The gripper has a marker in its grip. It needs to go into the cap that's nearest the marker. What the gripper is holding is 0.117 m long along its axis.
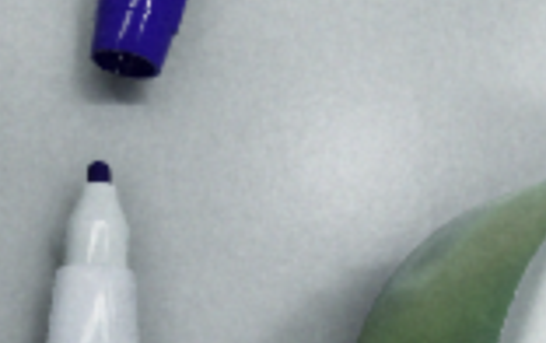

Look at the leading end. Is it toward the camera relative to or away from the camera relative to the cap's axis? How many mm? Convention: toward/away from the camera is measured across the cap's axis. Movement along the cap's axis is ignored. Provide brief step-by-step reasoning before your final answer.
Leading end at [98, 162], cap at [124, 64]
Gap along the axis ≈ 19.5 mm
Pushed straight in, it lands at [122, 68]
Its miss has a component of 3.8 px away from the camera
Scale that way ≈ 1.84 px/mm
Offset = 3.8 / 1.84 = 2.1 mm
Final answer: 2.1 mm away
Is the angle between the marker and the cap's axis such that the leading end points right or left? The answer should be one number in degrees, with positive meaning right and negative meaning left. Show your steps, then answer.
Leading end at [98, 162]
30 mm back along its center line: [93, 312]
If it were straight, that would be at [61, 309]
The difference has a component of 31.3 px right
At about 5.16 px/mm, that's 31.3 / 5.16 = 6.1 mm
Its rear end leans asin(6.1 / 30) = 12° that way, so its leading end points left
Final answer: -12
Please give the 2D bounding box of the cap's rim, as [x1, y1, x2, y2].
[93, 50, 155, 78]
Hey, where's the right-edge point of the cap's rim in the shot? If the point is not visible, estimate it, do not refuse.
[155, 72]
